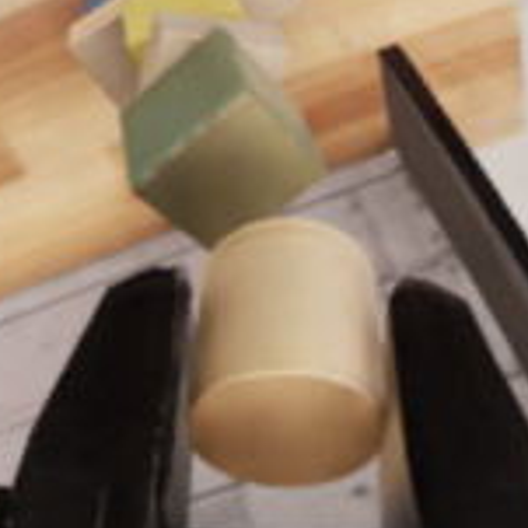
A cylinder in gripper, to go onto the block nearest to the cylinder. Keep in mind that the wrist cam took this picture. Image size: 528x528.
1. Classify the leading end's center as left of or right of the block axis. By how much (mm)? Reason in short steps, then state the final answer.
Leading end at (288, 282), block at (232, 181)
Gap along the axis ≈ 30.8 mm
Pushed straight on, it lands at (249, 176)
Its miss has a component of 17.4 px right
Scale that way ≈ 5.21 px/mm
Offset = 17.4 / 5.21 = 3.3 mm
So: 3.3 mm right

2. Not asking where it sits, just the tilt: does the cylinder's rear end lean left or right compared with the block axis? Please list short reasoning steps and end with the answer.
Leading end at (288, 282)
30 mm back along its center line: (286, 434)
If it were straight, that would be at (344, 426)
The difference has a component of 57.3 px left
At about 7.28 px/mm, that's 57.3 / 7.28 = 7.9 mm
Its rear end leans asin(7.9 / 30) = 15° that way, so its leading end points right
So: Left
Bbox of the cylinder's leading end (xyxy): [203, 216, 374, 338]
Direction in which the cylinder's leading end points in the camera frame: [-0.03, -0.70, 0.71]
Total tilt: 15 degrees
